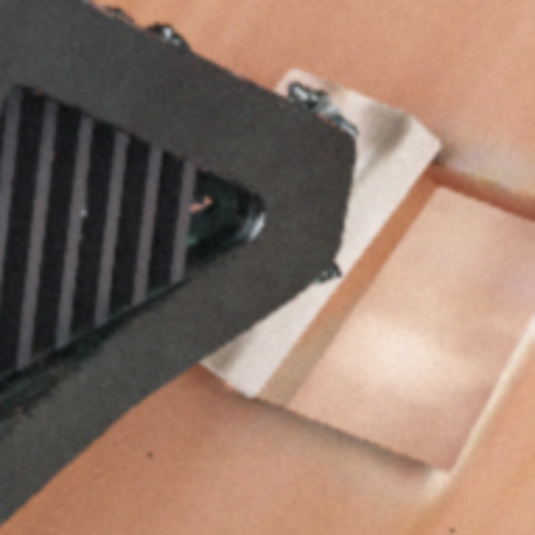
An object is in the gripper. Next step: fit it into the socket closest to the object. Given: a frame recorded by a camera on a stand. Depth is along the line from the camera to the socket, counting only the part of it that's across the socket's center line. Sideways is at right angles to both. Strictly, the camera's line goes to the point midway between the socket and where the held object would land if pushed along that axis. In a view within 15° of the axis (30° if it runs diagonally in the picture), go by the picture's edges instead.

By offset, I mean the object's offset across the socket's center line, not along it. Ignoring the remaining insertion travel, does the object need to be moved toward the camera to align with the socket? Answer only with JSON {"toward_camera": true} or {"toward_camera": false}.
{"toward_camera": true}

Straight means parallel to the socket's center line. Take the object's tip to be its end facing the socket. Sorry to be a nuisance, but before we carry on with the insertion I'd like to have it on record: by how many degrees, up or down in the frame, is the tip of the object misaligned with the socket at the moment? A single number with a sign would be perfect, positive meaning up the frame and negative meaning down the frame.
-2°

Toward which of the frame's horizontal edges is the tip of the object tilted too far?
Toward the bottom edge
